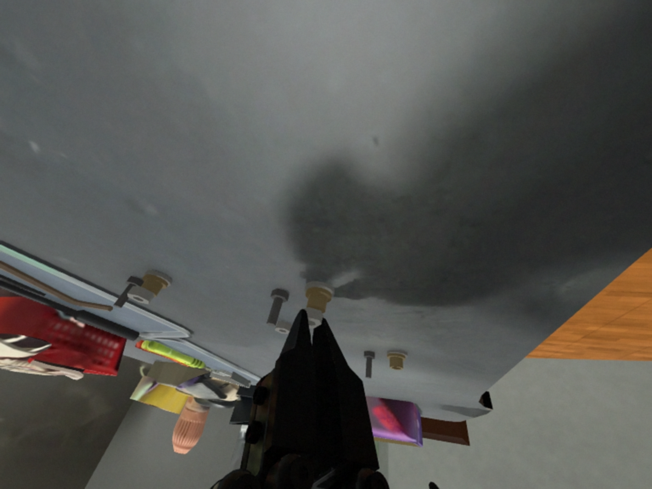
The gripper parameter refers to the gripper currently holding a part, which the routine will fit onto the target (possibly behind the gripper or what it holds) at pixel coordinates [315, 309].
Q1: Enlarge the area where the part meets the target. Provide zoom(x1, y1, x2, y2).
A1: zoom(260, 260, 360, 360)
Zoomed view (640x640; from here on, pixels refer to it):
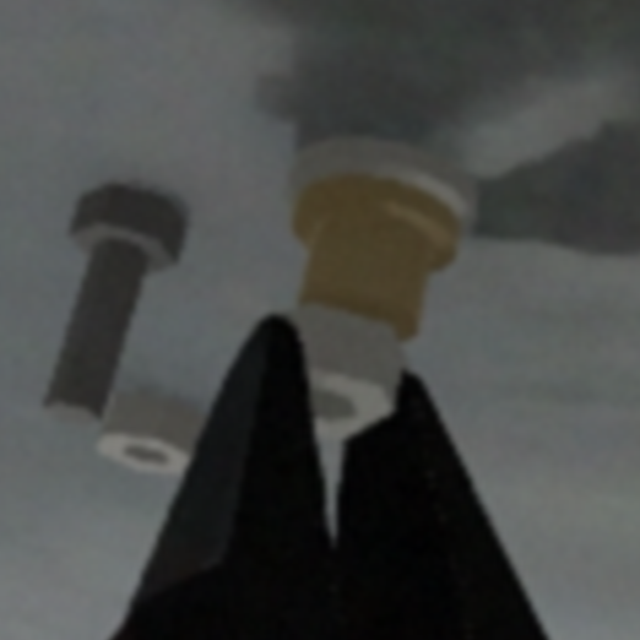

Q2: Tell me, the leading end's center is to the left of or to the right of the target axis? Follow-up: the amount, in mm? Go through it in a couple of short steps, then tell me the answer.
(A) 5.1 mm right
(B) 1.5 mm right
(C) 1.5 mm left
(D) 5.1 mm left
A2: Leading end at (332, 344), target at (357, 318)
Gap along the axis ≈ 2.5 mm
Pushed straight on, it lands at (338, 314)
Its miss has a component of 19.4 px to the left
Scale that way ≈ 12.57 px/mm
Offset = 19.4 / 12.57 = 1.5 mm
Answer: C

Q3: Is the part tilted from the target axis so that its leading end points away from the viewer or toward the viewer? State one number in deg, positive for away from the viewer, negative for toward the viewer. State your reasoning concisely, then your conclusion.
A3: Leading end at (332, 344)
10 mm back along its center line: (308, 467)
If it were straight, that would be at (306, 471)
The difference has a component of 3.4 px toward the viewer
At about 4.31 px/mm, that's 3.4 / 4.31 = 0.8 mm
Its rear end leans asin(0.8 / 10) = 5° that way, so its leading end points away from the viewer
Answer: 5
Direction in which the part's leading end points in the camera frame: [0.14, -0.72, 0.68]
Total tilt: 5 deg
